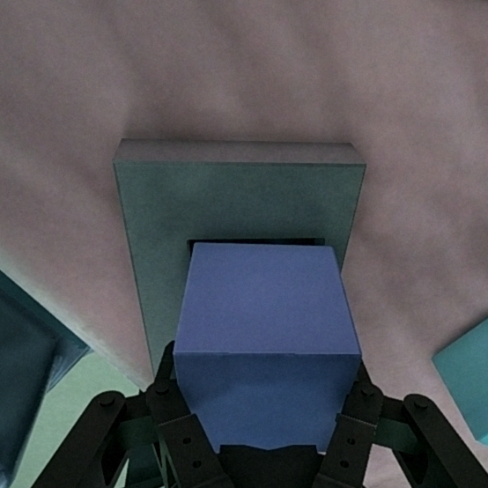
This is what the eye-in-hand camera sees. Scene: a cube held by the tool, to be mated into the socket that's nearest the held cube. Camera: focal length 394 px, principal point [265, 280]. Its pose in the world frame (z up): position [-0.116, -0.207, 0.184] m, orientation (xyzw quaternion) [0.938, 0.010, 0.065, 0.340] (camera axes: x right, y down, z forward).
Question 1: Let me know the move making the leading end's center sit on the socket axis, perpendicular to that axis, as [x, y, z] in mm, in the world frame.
[-3.2, -0.3, 0.0]
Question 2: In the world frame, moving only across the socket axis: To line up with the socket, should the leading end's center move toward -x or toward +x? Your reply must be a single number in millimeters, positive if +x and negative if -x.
-3.2
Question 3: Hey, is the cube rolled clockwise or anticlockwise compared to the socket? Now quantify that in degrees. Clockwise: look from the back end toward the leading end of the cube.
Anticlockwise, 0.6 degrees
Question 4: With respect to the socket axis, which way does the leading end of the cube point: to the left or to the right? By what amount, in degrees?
Right, 5.1 degrees
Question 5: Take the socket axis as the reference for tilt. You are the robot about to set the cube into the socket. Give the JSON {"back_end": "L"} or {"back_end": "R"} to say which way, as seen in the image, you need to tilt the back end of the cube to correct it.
{"back_end": "R"}
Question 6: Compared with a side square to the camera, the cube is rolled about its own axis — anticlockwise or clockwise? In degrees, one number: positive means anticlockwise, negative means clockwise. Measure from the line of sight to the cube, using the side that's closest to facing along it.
-3.7
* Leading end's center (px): [261, 298]
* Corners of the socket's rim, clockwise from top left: [186, 239], [325, 237], [306, 336], [194, 341]
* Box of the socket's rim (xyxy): [186, 237, 325, 341]
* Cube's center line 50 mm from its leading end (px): [263, 375]
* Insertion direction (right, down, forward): [-0.11, -0.64, 0.76]
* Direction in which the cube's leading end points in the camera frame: [-0.03, -0.64, 0.76]
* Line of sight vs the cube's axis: 42.7 degrees
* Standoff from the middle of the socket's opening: 3.5 mm
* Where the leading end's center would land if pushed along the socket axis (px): [260, 293]
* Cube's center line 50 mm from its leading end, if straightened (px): [273, 374]
